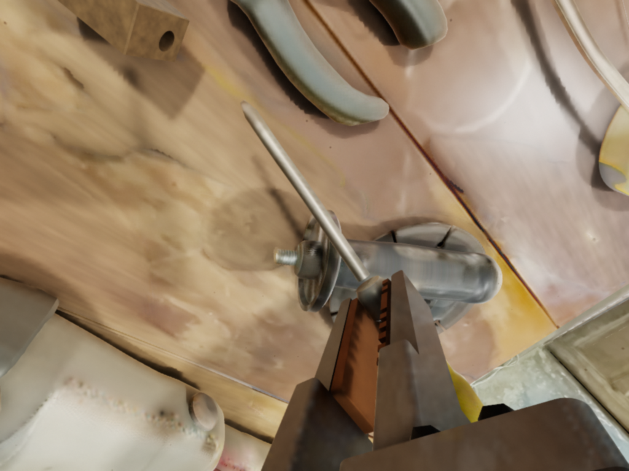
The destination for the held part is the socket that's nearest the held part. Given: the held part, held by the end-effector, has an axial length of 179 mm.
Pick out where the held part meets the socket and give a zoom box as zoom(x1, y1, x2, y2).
zoom(130, 0, 370, 240)
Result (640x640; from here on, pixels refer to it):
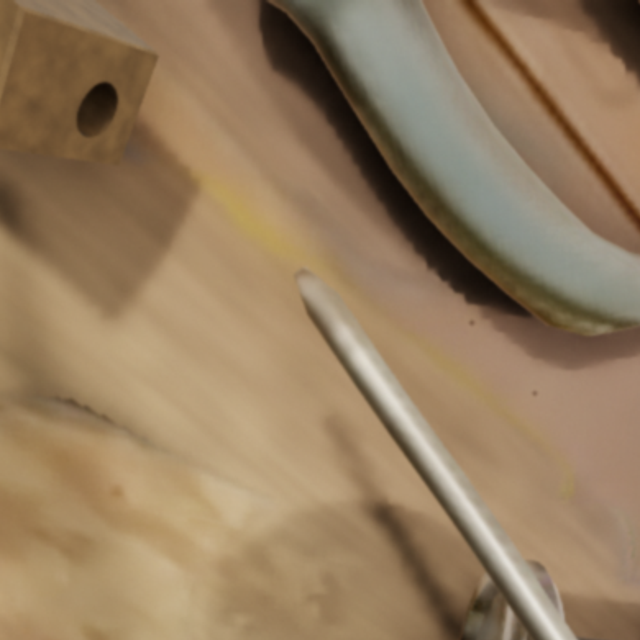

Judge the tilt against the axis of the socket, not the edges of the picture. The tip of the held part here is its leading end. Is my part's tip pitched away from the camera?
Yes.

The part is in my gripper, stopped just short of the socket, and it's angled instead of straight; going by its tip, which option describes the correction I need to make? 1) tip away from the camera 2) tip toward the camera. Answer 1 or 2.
2

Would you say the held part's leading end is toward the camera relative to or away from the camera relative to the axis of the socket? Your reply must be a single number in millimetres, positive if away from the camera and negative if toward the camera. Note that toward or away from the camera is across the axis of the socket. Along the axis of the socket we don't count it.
-2.1

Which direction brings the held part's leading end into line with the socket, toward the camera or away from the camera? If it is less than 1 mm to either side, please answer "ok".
Away

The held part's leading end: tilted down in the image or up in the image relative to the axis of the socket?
Up

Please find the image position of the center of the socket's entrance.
(97, 110)

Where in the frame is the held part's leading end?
(299, 271)

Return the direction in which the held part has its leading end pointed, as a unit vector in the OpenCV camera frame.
[-0.56, -0.83, 0.00]

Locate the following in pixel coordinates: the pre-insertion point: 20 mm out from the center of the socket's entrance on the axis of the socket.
(222, 213)

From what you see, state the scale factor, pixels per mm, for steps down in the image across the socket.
8.2

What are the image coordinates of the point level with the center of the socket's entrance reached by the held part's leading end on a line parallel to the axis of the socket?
(90, 98)
